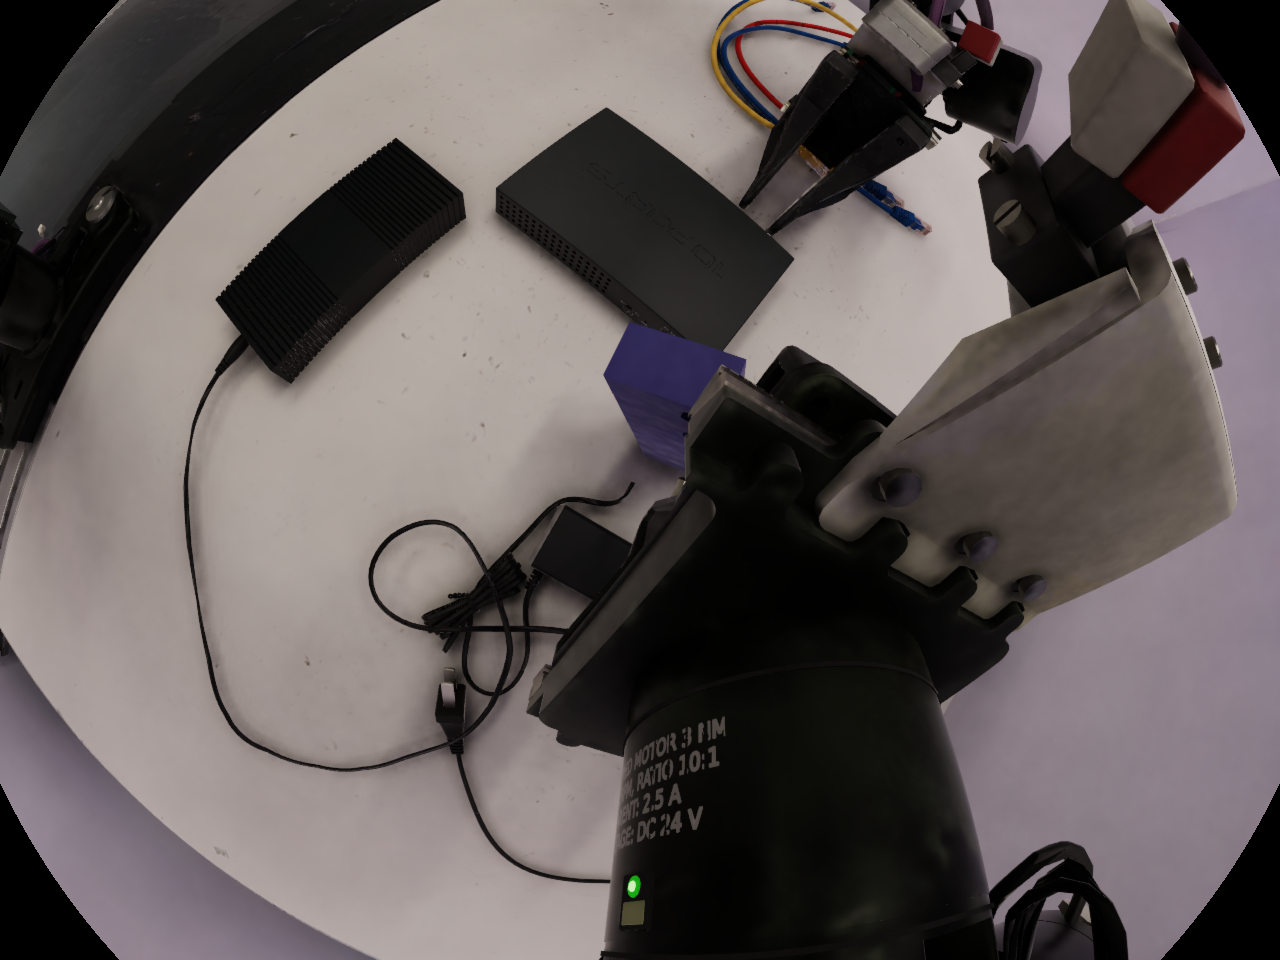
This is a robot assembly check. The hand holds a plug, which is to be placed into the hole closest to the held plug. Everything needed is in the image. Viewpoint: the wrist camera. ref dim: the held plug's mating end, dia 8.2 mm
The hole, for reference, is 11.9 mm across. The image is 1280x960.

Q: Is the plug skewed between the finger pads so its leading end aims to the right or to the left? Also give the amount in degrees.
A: Can't tell exactly from this view: probably between 58 degrees left and 7 degrees right. A closer look or another angle would help.
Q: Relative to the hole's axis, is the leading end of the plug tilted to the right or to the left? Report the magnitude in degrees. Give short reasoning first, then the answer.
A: Leading end at (685, 479)
10 mm back along its center line: (676, 502)
If it were straight, that would be at (675, 502)
The difference has a component of 0.3 px to the right
At about 2.54 px/mm, that's 0.3 / 2.54 = 0.1 mm
Its tail end leans asin(0.1 / 10) = 1° that way, so its leading end points to the left
Final answer: 1 degree left
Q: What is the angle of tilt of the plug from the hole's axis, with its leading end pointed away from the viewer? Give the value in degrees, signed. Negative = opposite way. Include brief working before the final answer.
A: If it were straight, the plug would be seen about 79° from end-on
It's seen about 77° from end-on
Its tail end leans 79 - 77 = 2° toward the viewer, so its leading end points away from the viewer
Final answer: 2
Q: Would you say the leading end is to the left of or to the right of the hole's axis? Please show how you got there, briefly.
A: Leading end at (685, 479), hole at (695, 439)
Gap along the axis ≈ 17.8 mm
Pushed straight in, it lands at (702, 439)
Its miss has a component of 6.5 px to the right
Scale that way ≈ 2.45 px/mm
Offset = 6.5 / 2.45 = 2.7 mm
Final answer: Right
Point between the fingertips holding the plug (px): (680, 506)
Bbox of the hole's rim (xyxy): [682, 432, 709, 445]
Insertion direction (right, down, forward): [0.40, -0.90, 0.15]
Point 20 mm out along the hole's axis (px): (676, 483)
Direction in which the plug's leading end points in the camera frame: [0.39, -0.90, 0.18]
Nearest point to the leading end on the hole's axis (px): (679, 478)
